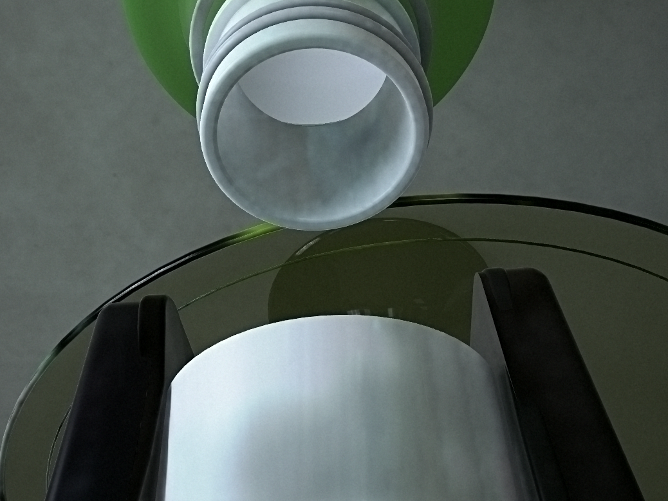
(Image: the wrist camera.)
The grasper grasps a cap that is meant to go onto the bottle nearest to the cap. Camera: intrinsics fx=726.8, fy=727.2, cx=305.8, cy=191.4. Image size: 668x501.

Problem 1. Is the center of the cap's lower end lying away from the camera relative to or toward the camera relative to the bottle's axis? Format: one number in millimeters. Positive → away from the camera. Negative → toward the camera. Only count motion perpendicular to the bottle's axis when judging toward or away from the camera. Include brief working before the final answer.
Leading end at (331, 412), bottle at (314, 141)
Gap along the axis ≈ 27.2 mm
Pushed straight on, it lands at (320, 230)
Its miss has a component of 88.5 px away from the camera
Scale that way ≈ 7.11 px/mm
Offset = 88.5 / 7.11 = 12.4 mm
Answer: 12.4

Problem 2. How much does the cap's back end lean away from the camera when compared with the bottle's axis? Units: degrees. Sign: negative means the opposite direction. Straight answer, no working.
10

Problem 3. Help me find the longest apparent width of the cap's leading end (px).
335

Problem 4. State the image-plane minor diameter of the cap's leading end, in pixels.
170

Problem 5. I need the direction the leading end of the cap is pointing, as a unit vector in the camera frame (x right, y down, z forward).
[-0.03, -0.70, 0.72]

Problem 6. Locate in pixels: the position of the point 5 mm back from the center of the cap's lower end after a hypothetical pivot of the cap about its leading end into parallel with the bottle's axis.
(334, 460)

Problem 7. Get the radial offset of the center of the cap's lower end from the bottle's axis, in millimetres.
12.4
